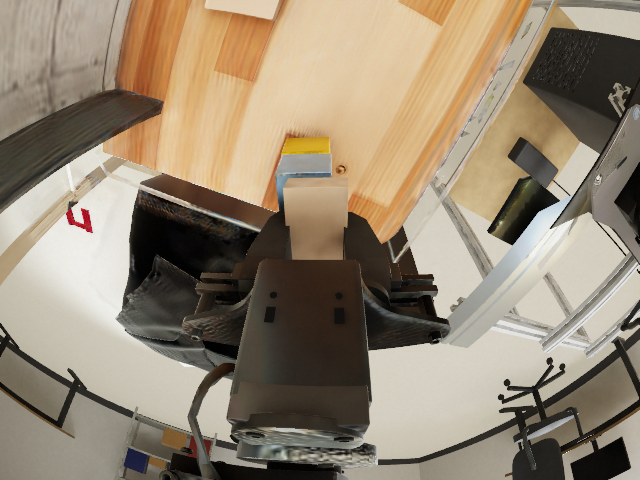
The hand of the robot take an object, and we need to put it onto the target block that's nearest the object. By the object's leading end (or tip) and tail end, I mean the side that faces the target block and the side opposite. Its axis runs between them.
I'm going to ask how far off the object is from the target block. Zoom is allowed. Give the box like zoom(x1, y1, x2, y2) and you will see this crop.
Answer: zoom(190, 120, 370, 300)
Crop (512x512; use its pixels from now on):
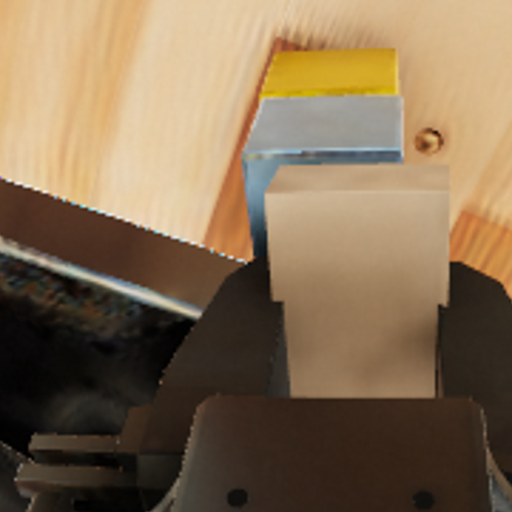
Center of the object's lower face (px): (367, 317)
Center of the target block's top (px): (330, 294)
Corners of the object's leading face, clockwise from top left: (279, 163), (450, 163), (440, 447), (298, 446)
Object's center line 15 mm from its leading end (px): (363, 359)
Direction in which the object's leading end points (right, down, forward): [0.04, -0.50, 0.87]
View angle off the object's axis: 28.3°
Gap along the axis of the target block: 7 mm
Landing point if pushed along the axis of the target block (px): (368, 296)
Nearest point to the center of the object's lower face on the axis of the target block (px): (327, 315)
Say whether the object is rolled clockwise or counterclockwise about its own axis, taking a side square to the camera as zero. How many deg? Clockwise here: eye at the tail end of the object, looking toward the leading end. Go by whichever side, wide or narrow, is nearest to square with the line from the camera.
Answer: Counterclockwise, 5.1°
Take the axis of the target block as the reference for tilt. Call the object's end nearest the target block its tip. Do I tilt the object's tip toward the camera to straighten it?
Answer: Yes.
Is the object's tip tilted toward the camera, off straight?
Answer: No.
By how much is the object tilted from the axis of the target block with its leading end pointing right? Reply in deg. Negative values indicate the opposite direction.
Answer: +1.0
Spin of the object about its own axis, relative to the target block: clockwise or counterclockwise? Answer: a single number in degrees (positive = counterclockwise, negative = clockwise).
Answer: -0.9
